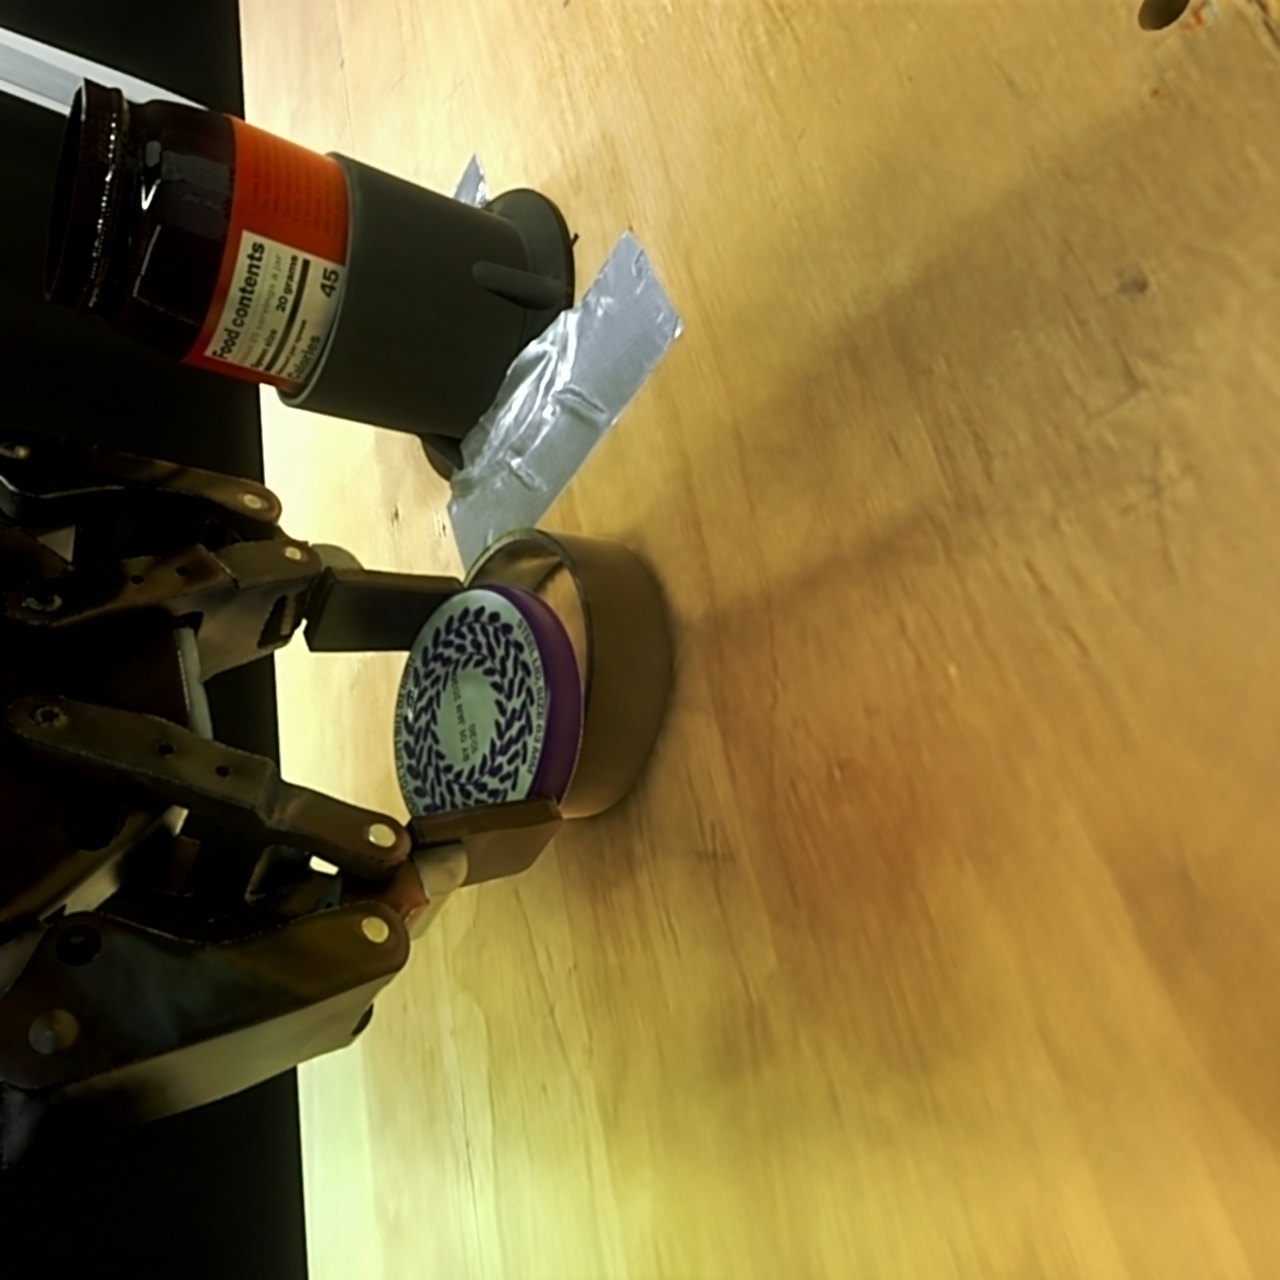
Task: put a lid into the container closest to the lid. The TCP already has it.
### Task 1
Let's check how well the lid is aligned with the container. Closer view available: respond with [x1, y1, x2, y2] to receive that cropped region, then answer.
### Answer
[310, 420, 1020, 1130]
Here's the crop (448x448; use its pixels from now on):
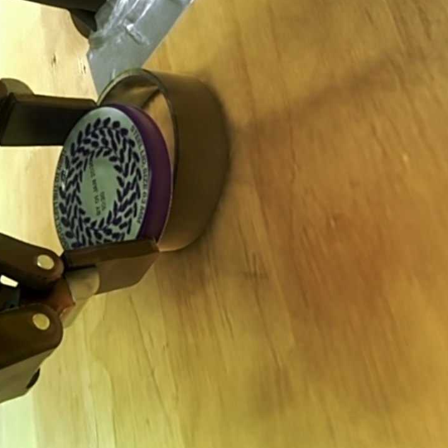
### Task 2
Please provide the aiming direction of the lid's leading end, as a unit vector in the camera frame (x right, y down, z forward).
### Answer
[0.71, 0.13, 0.70]
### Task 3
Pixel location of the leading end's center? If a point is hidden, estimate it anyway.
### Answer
(116, 189)
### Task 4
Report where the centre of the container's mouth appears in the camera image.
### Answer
(124, 160)
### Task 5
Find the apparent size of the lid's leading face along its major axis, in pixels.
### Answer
172 px
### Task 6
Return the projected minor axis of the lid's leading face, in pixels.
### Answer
102 px
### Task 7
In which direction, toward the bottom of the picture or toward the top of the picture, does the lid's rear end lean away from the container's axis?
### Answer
up
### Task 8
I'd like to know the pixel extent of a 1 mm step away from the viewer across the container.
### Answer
1.2
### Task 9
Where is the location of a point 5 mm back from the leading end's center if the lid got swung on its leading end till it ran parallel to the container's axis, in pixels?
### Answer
(104, 189)
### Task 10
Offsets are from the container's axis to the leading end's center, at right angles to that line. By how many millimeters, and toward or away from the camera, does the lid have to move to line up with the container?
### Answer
25.8 mm away from the camera.
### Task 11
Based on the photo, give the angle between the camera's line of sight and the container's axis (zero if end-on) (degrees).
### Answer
59°
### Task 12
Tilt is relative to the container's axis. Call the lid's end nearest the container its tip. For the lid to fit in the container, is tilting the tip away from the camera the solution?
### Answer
No
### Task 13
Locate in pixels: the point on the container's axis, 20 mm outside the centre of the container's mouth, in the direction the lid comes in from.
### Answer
(83, 157)
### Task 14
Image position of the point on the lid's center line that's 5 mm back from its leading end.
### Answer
(105, 188)
